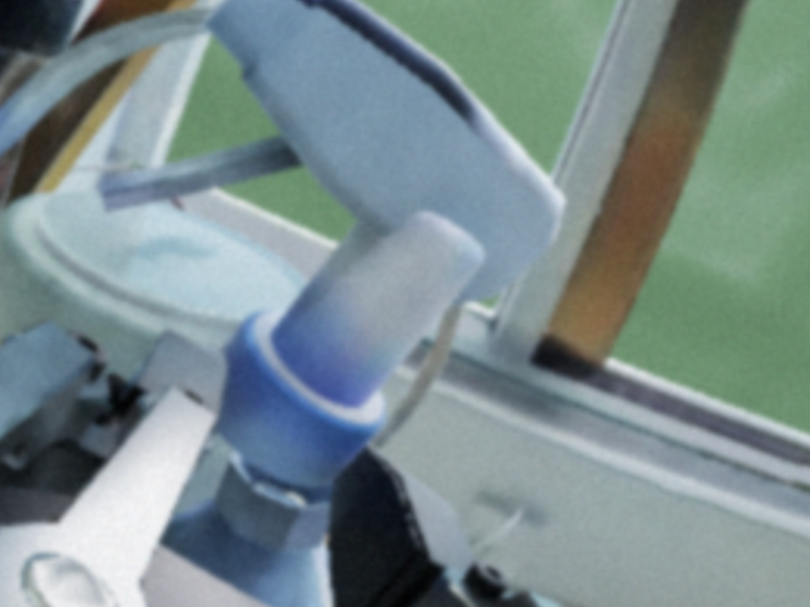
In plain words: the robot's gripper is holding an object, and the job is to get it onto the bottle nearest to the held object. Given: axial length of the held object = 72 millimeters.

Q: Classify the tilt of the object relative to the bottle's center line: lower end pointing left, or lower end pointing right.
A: Left

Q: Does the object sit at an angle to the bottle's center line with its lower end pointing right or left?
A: Left

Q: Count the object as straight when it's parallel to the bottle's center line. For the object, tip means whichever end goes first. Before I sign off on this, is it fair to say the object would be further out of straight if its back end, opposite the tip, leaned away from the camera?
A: No

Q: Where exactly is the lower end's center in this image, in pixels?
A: (271, 422)

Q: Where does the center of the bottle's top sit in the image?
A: (289, 472)

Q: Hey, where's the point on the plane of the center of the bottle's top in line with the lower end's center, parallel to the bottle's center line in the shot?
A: (243, 490)

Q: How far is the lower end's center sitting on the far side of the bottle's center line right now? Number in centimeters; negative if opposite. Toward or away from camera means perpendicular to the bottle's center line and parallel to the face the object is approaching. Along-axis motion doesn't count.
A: -1.38

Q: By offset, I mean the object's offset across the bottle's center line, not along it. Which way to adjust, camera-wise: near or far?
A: Far.
